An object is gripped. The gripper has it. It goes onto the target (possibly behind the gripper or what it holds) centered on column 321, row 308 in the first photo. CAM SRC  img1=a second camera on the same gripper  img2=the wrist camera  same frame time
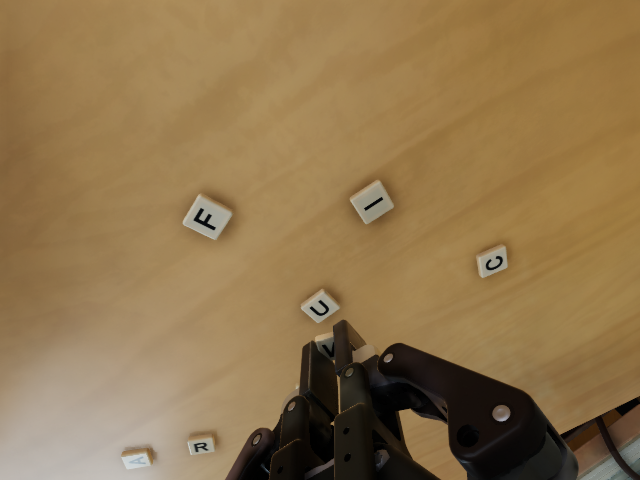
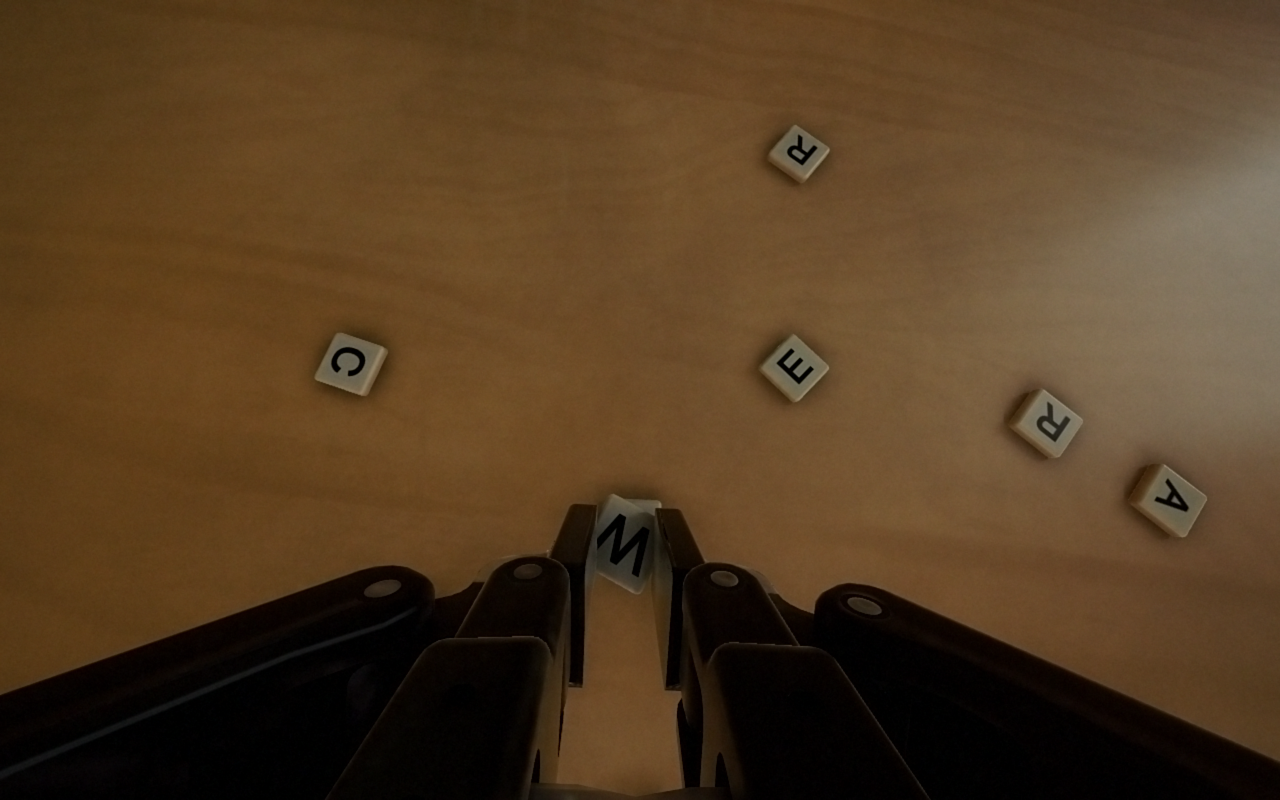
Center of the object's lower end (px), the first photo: [334, 342]
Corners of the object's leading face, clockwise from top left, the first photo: [314, 335], [348, 326], [353, 349], [320, 358]
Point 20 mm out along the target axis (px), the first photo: [327, 331]
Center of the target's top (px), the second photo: [632, 528]
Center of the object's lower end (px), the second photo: [624, 541]
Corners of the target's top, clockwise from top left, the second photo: [606, 498], [662, 500], [660, 559], [602, 557]
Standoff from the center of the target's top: 31 mm
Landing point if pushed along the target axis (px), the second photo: [625, 529]
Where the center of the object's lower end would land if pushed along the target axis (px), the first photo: [323, 305]
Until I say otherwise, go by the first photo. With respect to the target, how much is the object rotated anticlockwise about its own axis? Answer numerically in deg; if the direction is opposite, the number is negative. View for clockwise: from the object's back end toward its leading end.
-26
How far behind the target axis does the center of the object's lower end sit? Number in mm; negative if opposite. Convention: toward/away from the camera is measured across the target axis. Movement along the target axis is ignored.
-1
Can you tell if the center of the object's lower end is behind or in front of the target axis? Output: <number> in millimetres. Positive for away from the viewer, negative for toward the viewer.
-1
